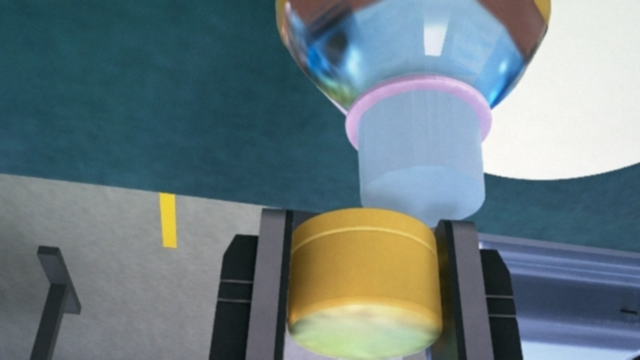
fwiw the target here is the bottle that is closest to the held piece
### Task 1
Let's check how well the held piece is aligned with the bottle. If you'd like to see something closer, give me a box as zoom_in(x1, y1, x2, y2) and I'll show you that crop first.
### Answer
zoom_in(210, 0, 570, 360)
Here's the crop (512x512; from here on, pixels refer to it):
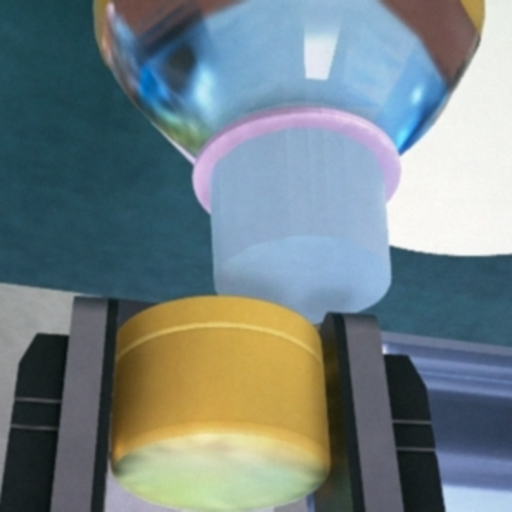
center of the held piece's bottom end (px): (216, 348)
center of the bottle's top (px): (301, 283)
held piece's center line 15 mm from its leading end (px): (217, 439)
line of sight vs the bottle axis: 59°
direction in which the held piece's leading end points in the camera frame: [0.02, -0.83, 0.56]
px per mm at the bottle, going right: 6.5
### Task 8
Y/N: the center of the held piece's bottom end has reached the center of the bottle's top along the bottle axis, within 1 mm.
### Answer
no
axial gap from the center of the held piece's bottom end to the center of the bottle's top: 8.8 mm
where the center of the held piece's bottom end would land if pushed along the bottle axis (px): (216, 298)
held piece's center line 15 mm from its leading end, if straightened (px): (215, 440)
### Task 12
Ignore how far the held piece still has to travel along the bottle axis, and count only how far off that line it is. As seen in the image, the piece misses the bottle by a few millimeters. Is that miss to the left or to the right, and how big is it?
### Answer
To the left, 13.3 mm
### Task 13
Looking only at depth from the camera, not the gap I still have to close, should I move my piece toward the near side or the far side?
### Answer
Toward the near side.
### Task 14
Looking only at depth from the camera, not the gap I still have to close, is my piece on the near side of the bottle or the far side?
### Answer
It's on the far side.
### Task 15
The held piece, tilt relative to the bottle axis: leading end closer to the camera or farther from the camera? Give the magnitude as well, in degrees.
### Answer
1° farther
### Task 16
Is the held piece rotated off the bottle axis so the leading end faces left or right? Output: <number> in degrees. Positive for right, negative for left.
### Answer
-1
